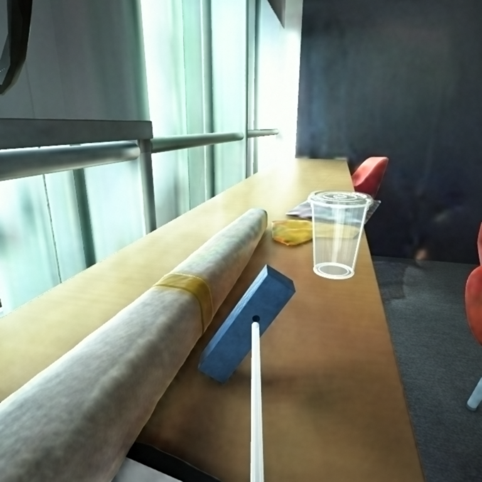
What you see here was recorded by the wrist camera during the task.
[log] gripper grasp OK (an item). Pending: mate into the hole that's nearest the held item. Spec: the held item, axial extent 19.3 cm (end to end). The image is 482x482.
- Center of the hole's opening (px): (256, 318)
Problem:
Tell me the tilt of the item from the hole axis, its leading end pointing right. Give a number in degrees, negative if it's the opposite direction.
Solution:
0
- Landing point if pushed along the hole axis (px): (255, 316)
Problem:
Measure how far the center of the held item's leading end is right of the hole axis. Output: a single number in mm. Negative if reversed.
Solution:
-1
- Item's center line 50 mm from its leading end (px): (255, 362)
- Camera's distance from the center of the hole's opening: 31.5 cm
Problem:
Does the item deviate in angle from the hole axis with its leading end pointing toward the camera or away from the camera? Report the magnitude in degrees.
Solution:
Away, 1°
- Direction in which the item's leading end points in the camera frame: [0.03, -0.29, 0.96]
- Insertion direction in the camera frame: [0.03, -0.30, 0.95]
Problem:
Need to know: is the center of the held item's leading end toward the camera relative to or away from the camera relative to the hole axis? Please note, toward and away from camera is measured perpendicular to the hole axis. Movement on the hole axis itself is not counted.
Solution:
Toward
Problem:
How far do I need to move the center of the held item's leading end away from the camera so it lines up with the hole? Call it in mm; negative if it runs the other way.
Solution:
2
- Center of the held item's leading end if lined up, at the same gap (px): (256, 327)
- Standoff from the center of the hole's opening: 15 mm
